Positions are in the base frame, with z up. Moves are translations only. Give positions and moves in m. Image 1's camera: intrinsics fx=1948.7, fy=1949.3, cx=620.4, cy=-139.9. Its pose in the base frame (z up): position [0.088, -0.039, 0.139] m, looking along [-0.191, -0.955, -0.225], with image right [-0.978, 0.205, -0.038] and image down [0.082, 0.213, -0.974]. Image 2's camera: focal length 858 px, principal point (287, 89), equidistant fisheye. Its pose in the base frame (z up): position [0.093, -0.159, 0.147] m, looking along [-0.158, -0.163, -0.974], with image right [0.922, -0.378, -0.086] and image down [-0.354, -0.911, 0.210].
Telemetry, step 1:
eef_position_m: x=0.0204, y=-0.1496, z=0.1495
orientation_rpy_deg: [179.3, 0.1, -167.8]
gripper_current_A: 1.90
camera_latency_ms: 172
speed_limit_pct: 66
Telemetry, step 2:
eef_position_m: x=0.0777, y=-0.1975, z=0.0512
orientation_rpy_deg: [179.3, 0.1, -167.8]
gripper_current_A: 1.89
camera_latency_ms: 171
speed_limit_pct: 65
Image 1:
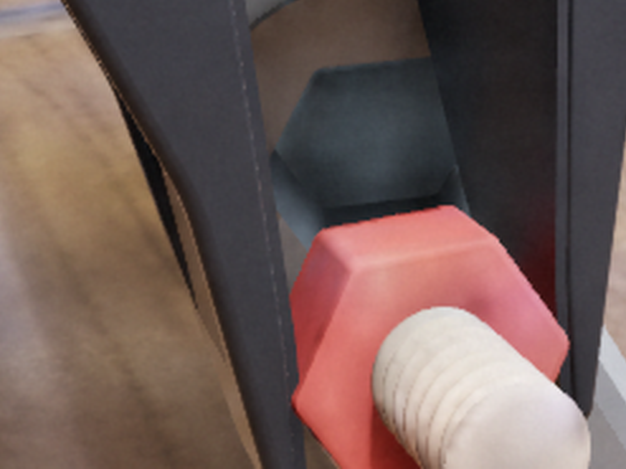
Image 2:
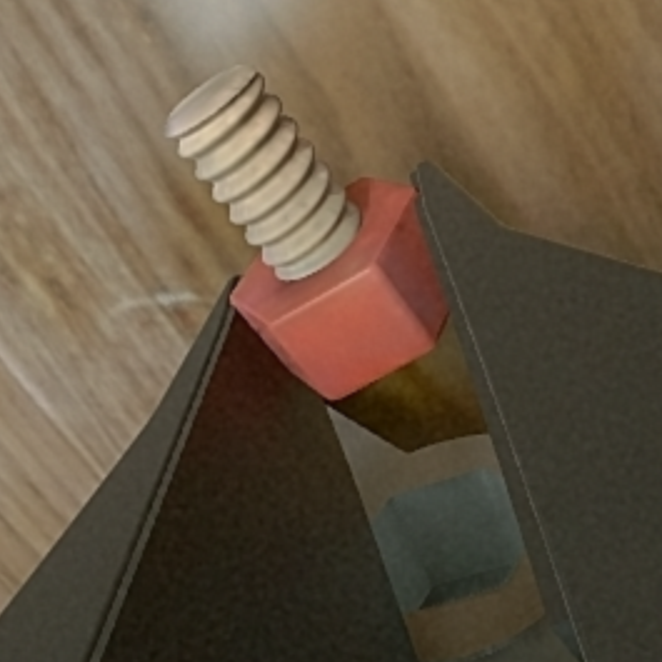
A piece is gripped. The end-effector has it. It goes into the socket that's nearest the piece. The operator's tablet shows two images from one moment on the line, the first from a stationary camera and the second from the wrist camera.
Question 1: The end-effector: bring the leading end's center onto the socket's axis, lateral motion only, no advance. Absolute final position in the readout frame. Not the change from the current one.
x=0.0751, y=-0.1975, z=0.0544

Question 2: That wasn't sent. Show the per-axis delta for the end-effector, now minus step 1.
x=0.0573, y=-0.0479, z=-0.0983
